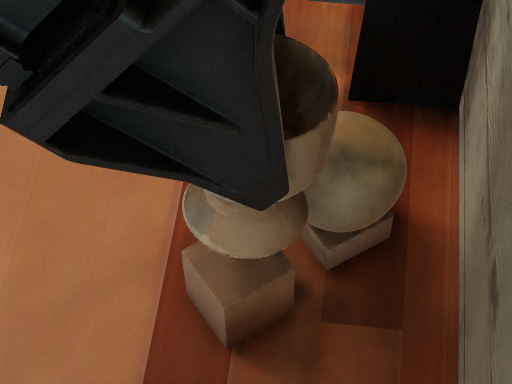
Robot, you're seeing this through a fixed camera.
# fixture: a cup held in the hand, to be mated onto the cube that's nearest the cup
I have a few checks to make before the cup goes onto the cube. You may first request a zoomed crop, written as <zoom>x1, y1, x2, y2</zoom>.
<zoom>160, 154, 390, 384</zoom>
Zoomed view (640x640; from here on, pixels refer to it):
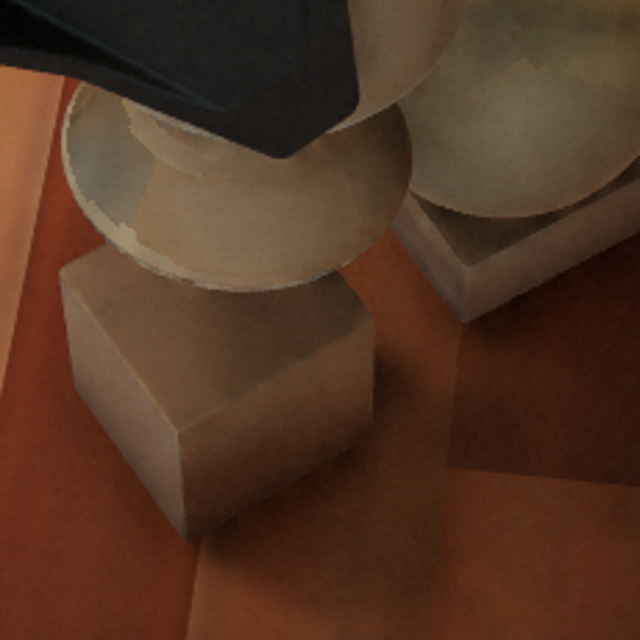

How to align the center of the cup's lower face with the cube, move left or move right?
Left

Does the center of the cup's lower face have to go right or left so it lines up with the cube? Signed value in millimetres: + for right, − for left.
-3

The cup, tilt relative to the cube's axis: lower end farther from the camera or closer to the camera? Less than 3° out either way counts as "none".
Closer

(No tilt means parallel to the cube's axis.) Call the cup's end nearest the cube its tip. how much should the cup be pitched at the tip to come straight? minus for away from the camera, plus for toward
-5°

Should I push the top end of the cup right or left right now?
Left

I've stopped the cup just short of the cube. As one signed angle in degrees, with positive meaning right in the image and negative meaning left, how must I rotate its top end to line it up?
-5°

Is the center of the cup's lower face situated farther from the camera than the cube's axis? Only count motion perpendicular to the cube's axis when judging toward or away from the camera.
Yes
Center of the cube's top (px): [214, 292]
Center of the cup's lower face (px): [236, 158]
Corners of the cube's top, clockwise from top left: [55, 265], [254, 159], [377, 320], [172, 434]
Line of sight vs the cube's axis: 31°
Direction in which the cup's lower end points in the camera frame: [-0.07, 0.65, 0.76]
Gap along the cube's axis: 24 mm
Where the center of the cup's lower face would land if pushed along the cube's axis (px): [240, 263]
